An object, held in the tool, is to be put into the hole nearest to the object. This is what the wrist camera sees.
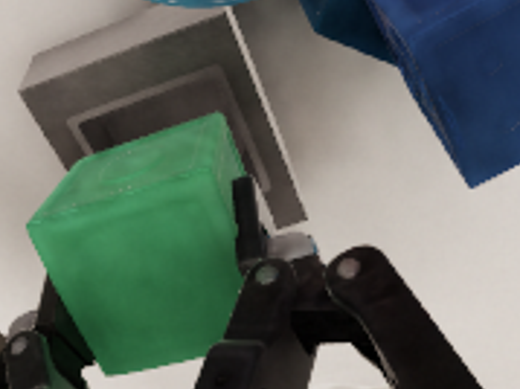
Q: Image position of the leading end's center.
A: (176, 205)

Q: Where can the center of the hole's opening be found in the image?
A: (173, 156)

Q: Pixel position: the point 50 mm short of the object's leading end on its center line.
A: (151, 279)

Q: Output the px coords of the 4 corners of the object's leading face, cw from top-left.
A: (76, 158), (222, 108), (275, 249), (136, 288)

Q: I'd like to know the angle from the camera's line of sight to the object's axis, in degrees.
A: 25°

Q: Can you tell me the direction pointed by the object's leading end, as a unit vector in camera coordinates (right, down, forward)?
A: [0.09, -0.22, 0.97]

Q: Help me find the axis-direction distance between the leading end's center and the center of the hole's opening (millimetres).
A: 33.9 mm

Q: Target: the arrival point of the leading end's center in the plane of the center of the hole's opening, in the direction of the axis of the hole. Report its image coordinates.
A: (176, 148)

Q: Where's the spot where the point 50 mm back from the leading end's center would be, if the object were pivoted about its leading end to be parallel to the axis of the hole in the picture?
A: (177, 319)

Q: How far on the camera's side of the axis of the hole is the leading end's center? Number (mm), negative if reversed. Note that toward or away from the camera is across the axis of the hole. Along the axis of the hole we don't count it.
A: +3.9

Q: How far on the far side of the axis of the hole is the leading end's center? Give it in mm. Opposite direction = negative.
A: -3.9

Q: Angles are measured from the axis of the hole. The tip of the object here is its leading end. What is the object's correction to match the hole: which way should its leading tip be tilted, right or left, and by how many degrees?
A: Left, 8 degrees

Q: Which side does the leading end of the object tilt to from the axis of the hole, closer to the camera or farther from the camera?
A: Farther
